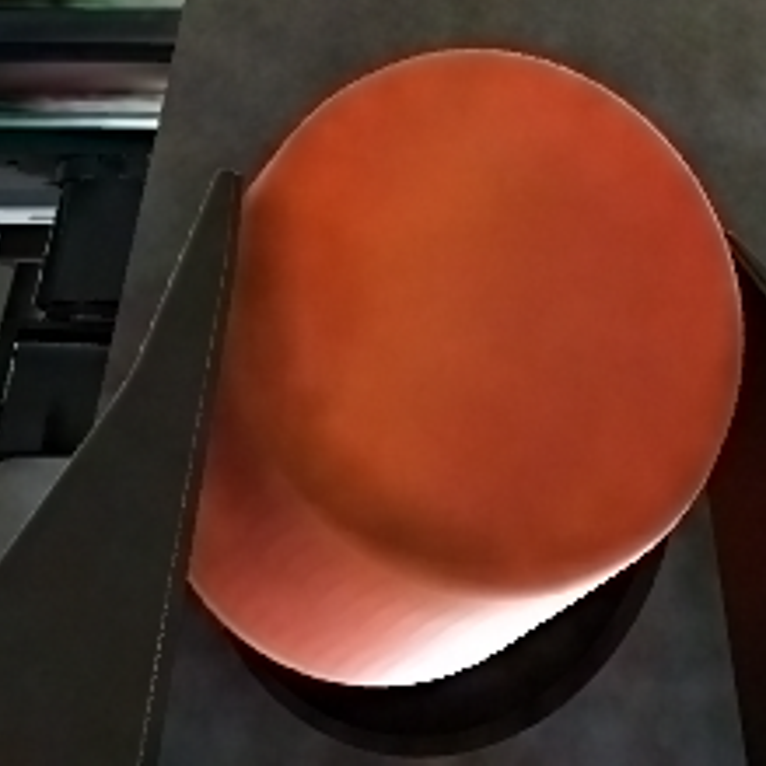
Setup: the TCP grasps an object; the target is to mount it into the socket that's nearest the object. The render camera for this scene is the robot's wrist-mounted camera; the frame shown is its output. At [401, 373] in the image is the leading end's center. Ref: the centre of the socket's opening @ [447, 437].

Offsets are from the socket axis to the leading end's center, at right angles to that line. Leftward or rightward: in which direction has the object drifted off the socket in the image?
Leftward
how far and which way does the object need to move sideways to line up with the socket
9 mm right
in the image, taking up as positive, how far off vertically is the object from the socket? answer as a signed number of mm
+8 mm
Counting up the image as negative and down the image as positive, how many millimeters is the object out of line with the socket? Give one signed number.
-8 mm
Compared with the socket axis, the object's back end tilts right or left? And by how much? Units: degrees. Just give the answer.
9° right
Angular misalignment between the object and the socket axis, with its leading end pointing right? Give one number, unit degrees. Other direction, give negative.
-9
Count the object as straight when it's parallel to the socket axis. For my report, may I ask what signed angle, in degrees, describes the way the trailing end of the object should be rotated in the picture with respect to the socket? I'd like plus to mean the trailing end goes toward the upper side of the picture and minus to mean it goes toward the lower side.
-13°
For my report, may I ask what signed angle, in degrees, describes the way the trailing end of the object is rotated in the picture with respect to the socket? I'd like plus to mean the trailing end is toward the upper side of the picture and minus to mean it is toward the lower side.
+13°
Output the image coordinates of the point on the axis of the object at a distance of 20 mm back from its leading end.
[434, 329]
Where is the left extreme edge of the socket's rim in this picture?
[196, 437]
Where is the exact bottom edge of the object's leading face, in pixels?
[394, 688]
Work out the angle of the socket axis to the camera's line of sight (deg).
5
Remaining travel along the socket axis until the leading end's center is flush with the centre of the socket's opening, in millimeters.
Unclear when looking along the axis: roughly 1 to 20 mm. A look from the side would settle it.
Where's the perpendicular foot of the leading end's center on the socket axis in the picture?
[454, 437]
